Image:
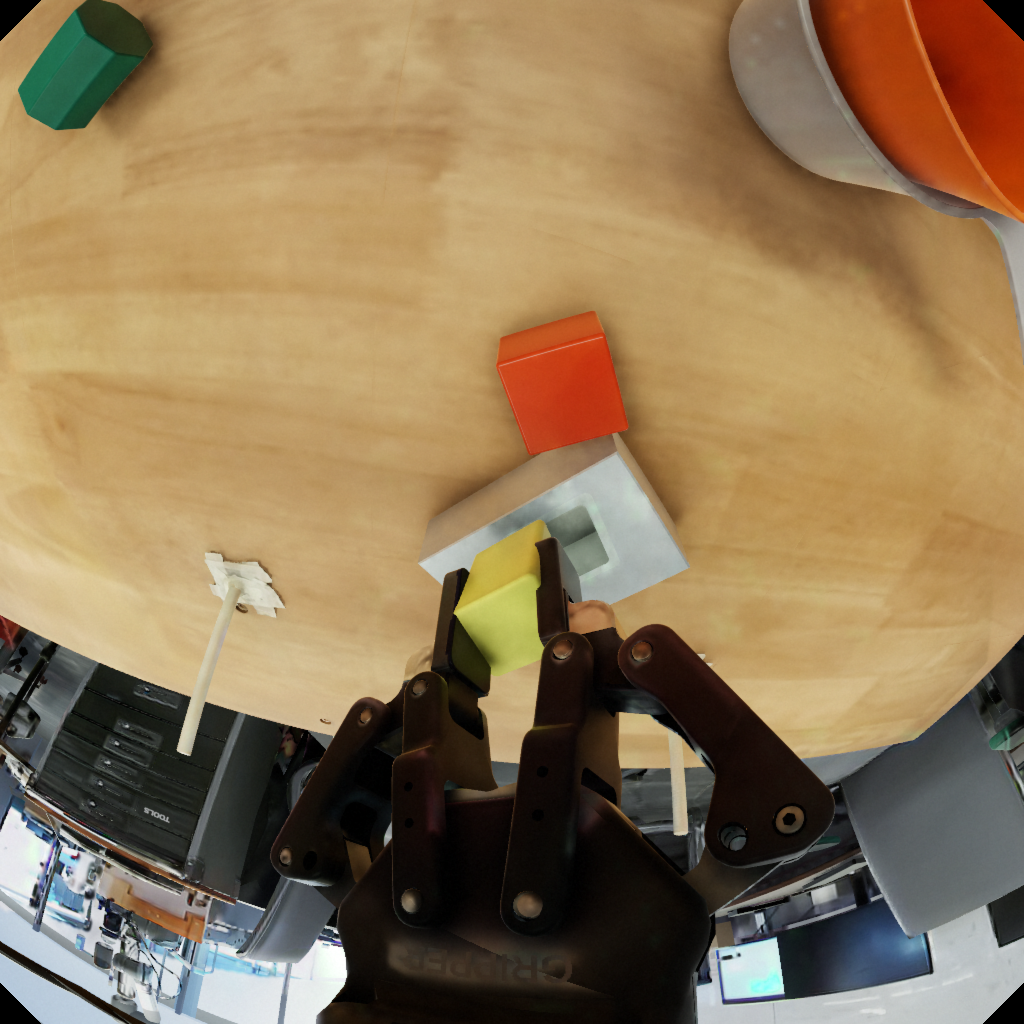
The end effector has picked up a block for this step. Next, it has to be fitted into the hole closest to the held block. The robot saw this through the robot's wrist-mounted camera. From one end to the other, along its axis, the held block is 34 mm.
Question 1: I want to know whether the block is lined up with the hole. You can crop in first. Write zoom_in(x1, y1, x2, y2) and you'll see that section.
zoom_in(360, 460, 680, 780)
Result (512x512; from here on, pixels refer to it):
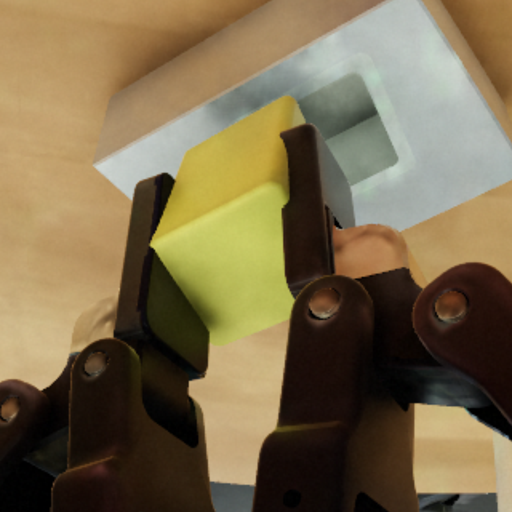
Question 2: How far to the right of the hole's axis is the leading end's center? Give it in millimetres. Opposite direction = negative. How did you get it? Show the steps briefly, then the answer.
Leading end at (263, 174), hole at (325, 145)
Gap along the axis ≈ 10.6 mm
Pushed straight in, it lands at (263, 142)
Its miss has a component of 61.4 px to the left
Scale that way ≈ 4.35 px/mm
Offset = 61.4 / 4.35 = 14.1 mm
Answer: -14.1
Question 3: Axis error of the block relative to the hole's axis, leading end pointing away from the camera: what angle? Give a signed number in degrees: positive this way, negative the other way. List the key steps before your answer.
If it were straight, the block would be seen about 44° from end-on
It's seen about 33° from end-on
Its back end leans 44 - 33 = 11° nearer to the camera, so its leading end points further from the camera
Answer: +11
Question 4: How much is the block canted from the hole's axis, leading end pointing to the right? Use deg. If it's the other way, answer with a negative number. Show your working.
Leading end at (263, 174)
30 mm back along its center line: (246, 260)
If it were straight, that would be at (261, 282)
The difference has a component of 13.2 px to the left
At about 5.29 px/mm, that's 13.2 / 5.29 = 2.5 mm
Its back end leans asin(2.5 / 30) = 5° that way, so its leading end points to the right
Answer: +5
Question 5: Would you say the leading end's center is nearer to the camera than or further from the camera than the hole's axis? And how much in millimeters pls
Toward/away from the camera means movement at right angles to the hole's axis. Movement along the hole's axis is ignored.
1.6 mm nearer
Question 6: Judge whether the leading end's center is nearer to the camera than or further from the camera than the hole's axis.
nearer
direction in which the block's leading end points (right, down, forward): [0.13, -0.43, 0.89]
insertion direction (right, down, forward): [0.03, -0.60, 0.80]
